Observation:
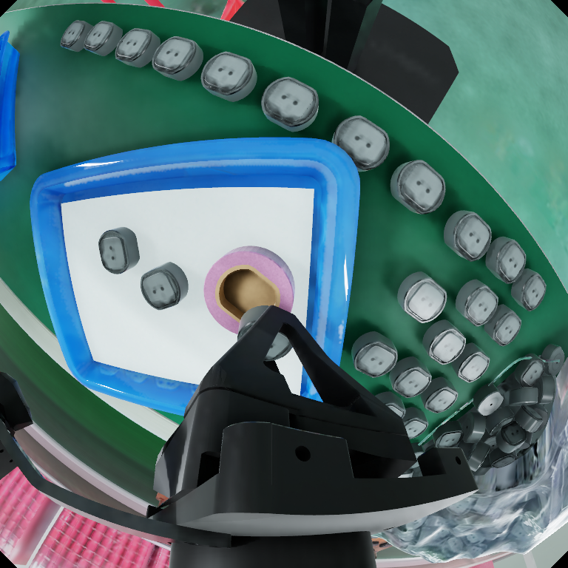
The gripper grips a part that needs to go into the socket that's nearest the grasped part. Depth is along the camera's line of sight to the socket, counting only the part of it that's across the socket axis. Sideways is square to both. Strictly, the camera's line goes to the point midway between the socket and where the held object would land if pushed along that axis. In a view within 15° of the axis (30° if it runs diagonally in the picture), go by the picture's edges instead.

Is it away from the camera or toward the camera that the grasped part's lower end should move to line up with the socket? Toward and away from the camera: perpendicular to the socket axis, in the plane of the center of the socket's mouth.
Toward
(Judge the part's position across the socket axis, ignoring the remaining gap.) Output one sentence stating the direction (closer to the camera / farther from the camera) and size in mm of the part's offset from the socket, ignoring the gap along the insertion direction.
The part is 9 mm farther from the camera.
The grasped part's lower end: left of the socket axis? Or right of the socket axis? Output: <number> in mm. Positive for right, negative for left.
15
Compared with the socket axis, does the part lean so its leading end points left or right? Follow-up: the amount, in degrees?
10 degrees left
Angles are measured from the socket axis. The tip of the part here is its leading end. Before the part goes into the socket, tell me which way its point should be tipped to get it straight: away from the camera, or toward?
Away
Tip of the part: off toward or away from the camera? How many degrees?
Toward, 7°
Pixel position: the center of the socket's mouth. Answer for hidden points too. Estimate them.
(246, 297)
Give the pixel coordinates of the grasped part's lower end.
(266, 325)
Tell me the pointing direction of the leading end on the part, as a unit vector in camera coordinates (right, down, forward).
[-0.03, -0.50, 0.86]
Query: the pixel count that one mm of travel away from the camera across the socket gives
1.7
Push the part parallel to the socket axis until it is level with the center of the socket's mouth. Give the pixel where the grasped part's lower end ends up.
(267, 322)
